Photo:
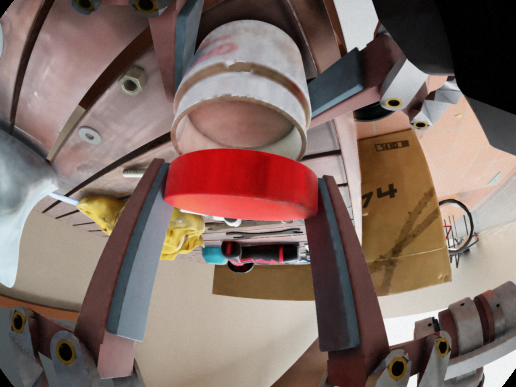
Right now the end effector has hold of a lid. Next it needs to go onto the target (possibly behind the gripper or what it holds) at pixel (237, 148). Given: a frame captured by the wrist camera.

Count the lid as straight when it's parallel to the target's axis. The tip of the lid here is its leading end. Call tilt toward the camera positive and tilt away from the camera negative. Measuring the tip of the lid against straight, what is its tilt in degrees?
+11°
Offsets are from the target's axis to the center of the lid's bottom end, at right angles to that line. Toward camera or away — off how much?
7.3 mm away from the camera.
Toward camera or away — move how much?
7.3 mm toward the camera.
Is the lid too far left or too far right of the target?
right
